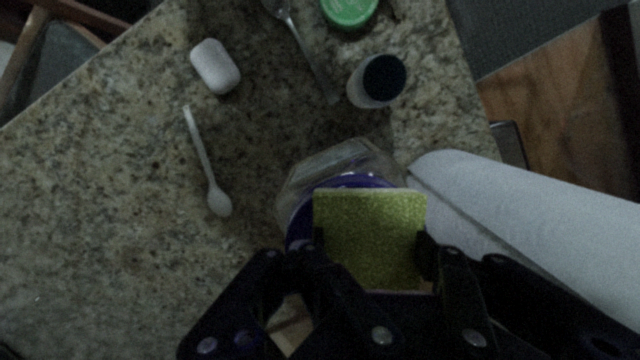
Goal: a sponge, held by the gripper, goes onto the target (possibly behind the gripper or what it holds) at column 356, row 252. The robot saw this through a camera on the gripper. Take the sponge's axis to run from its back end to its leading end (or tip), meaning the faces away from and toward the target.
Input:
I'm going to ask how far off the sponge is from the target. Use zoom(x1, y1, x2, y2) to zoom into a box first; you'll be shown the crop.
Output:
zoom(220, 90, 490, 360)
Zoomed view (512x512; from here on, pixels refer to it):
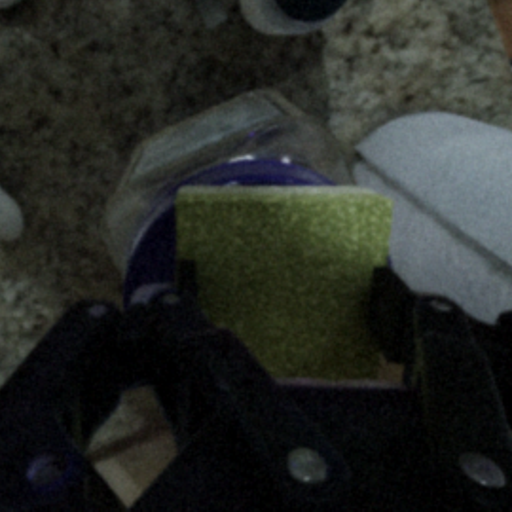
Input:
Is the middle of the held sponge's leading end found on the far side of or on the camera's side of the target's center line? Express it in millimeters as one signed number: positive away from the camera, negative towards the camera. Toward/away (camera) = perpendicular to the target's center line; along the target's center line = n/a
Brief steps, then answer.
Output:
Leading end at (266, 328), target at (258, 307)
Gap along the axis ≈ 12.8 mm
Pushed straight on, it lands at (262, 308)
Its miss has a component of 1.8 px away from the camera
Scale that way ≈ 2.08 px/mm
Offset = 1.8 / 2.08 = 0.9 mm
Final answer: 0.9
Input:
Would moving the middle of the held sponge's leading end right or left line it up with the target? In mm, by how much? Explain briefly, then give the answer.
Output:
Leading end at (266, 328), target at (258, 307)
Gap along the axis ≈ 12.8 mm
Pushed straight on, it lands at (262, 308)
Its miss has a component of 2.8 px right
Scale that way ≈ 2.41 px/mm
Offset = 2.8 / 2.41 = 1.2 mm
Final answer: 1.2 mm left
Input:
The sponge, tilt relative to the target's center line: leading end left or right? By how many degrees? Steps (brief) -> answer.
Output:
Leading end at (266, 328)
20 mm back along its center line: (275, 360)
If it were straight, that would be at (275, 364)
The difference has a component of 1.2 px right
At about 2.91 px/mm, that's 1.2 / 2.91 = 0.4 mm
Its back end leans asin(0.4 / 20) = 1° that way, so its leading end points left
Final answer: 1 degree left
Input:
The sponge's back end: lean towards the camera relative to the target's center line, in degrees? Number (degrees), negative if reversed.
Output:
5
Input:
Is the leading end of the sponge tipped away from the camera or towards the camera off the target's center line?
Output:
away
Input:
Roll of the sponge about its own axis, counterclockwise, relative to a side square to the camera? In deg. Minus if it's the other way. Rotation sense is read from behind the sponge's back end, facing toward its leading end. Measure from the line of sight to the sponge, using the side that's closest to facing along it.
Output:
-16
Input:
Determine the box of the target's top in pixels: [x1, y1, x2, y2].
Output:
[124, 178, 395, 415]
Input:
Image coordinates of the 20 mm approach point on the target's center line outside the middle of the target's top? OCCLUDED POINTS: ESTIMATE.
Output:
(266, 339)
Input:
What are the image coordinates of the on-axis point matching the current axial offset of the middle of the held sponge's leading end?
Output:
(263, 326)
